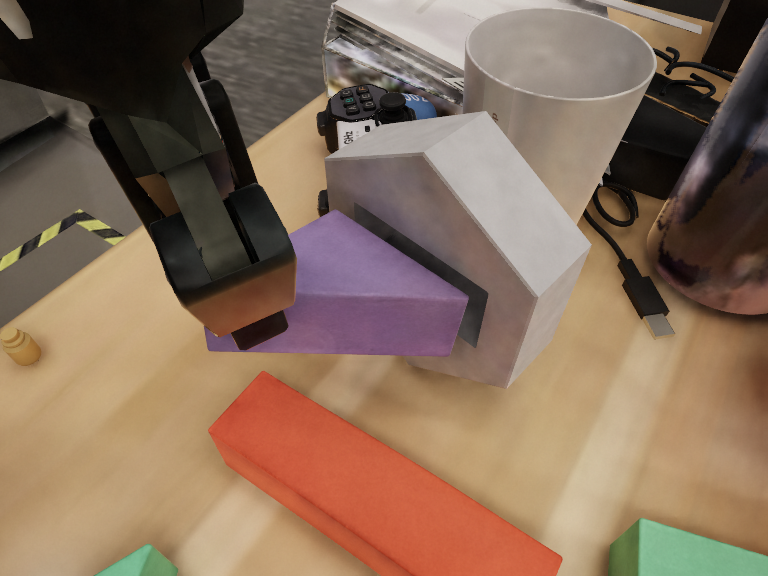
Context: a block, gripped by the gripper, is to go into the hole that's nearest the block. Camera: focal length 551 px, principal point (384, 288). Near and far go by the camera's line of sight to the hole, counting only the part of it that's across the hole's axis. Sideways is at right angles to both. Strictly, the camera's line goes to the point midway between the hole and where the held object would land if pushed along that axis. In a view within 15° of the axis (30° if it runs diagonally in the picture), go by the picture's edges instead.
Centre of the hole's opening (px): (414, 274)
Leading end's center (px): (393, 280)
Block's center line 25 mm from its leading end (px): (355, 309)
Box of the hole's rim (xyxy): [353, 201, 489, 348]
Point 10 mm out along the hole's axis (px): (399, 286)
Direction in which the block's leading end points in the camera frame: [0.65, -0.49, 0.59]
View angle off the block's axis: 53°
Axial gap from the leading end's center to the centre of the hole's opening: 8 mm
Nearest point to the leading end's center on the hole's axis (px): (402, 283)
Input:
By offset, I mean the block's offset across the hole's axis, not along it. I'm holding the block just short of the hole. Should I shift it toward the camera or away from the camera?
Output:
I should shift it toward the camera.
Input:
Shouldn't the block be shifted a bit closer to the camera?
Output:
Yes
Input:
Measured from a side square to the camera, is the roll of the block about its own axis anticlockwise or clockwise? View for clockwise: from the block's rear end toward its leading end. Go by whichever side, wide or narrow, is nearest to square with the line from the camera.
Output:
Anticlockwise
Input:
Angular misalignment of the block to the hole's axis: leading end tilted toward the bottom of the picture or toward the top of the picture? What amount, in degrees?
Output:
Down, 1°
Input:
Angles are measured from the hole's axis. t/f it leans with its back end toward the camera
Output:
true
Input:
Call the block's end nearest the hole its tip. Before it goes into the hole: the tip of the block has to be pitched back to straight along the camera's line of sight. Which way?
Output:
Toward the lens
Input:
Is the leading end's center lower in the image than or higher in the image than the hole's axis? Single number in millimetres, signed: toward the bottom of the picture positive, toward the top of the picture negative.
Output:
-4
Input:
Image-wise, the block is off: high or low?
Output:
High
